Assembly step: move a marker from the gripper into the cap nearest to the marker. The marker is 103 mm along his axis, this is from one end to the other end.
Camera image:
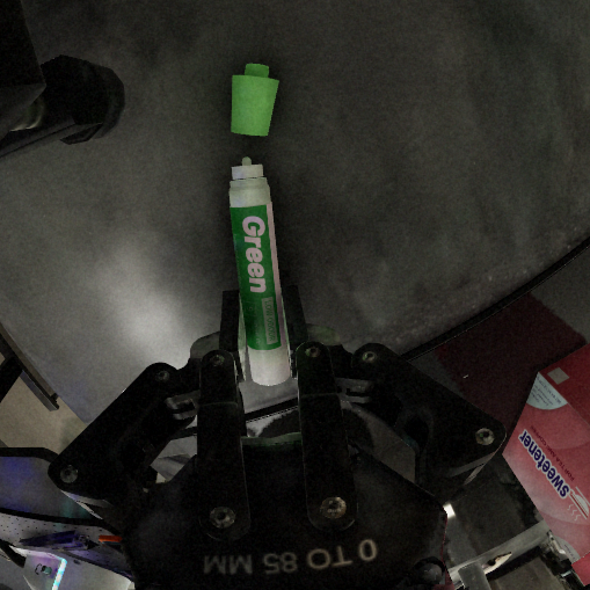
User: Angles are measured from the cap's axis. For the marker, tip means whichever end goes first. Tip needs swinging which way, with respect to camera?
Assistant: Toward the camera.
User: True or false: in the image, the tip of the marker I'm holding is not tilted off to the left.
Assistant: False
